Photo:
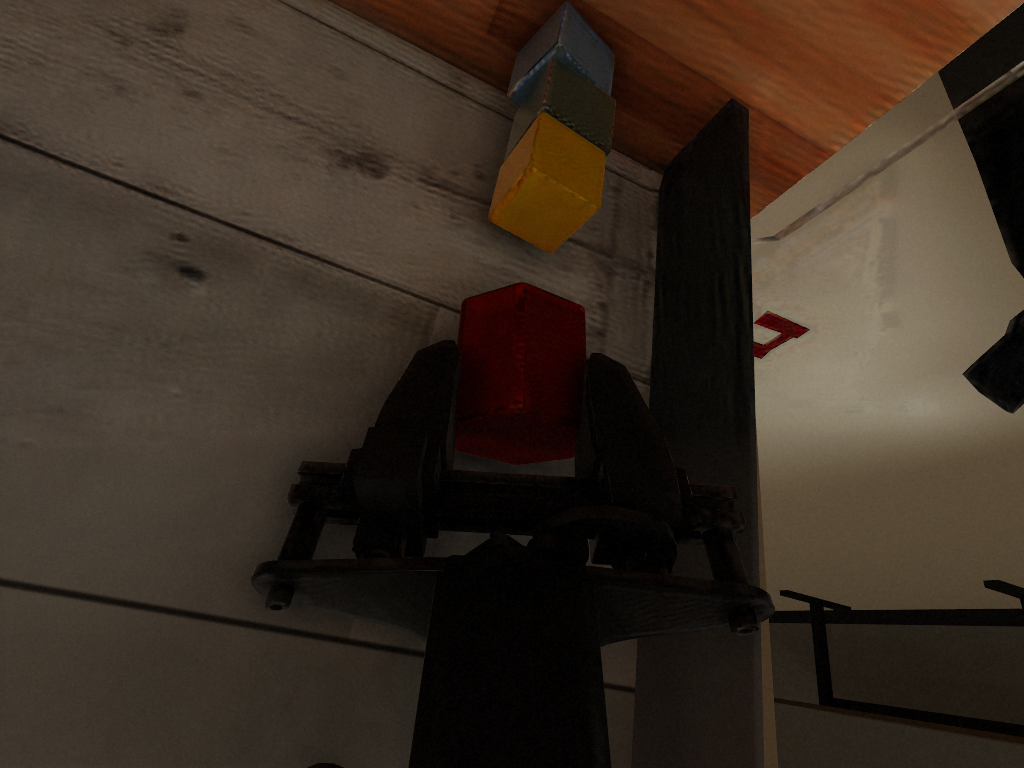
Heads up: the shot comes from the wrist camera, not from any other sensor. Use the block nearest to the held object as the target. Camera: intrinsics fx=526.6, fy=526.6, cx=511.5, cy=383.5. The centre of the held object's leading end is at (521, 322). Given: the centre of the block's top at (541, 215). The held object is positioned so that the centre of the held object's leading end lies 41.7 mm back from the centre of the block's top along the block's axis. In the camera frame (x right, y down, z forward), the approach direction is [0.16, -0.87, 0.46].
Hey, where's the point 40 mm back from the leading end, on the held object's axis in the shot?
(516, 439)

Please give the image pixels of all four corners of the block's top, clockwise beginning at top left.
(528, 167), (599, 210), (552, 255), (487, 221)

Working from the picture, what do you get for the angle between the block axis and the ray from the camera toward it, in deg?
45°

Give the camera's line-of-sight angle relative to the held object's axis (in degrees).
55°

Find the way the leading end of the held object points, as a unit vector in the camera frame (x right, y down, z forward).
[0.04, -0.88, 0.47]

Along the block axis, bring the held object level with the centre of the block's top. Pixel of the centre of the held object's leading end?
(539, 226)

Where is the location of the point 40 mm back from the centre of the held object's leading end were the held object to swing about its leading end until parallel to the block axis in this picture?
(501, 437)

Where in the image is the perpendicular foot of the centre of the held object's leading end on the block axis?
(523, 313)

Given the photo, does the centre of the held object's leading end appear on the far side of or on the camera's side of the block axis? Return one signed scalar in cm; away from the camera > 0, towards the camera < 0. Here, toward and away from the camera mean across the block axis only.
0.51

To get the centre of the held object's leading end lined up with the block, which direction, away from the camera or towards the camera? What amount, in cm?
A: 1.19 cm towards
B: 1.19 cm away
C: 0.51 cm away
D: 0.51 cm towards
D

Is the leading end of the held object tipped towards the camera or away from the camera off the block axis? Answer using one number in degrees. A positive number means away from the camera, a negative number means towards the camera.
1

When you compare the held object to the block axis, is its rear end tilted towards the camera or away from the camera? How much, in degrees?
towards, 1°

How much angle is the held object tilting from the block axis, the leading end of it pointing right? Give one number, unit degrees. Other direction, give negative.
-6
